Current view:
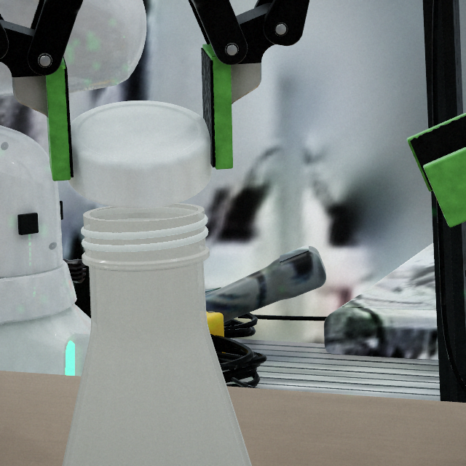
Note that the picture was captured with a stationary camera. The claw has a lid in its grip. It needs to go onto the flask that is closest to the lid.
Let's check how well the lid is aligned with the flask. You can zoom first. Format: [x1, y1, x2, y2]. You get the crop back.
[0, 40, 250, 290]
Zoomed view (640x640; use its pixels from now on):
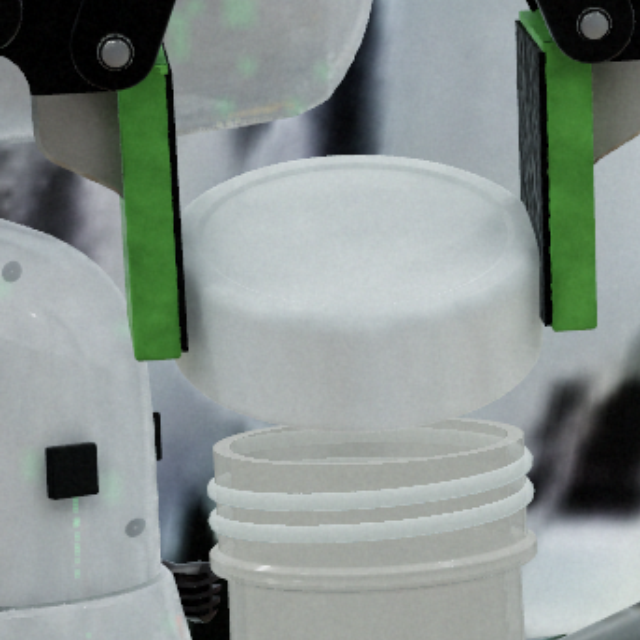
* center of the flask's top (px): (366, 439)
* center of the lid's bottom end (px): (357, 344)
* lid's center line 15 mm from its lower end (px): (355, 253)
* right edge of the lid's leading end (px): (542, 339)
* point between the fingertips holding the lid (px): (361, 341)
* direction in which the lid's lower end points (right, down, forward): [-0.01, 0.86, 0.51]
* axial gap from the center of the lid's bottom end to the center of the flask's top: 0.0134 m
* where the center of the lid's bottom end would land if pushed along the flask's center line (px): (362, 434)
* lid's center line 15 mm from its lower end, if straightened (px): (352, 242)
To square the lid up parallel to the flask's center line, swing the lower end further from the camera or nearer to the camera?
nearer
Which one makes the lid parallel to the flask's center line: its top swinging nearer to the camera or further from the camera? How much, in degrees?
further, 21.1°
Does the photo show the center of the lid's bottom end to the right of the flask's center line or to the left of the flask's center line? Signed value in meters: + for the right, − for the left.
-0.0006
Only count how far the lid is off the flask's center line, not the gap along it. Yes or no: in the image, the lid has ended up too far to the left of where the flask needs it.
Yes
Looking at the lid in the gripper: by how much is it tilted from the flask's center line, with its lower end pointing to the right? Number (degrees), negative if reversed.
-1.3
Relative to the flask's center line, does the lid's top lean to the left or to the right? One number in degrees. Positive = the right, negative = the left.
1.3
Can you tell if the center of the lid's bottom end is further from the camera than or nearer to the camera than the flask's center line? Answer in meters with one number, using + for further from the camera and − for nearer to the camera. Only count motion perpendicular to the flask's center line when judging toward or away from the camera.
0.0052
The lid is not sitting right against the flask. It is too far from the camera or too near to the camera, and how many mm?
Too far from the camera, by 5.2 mm.
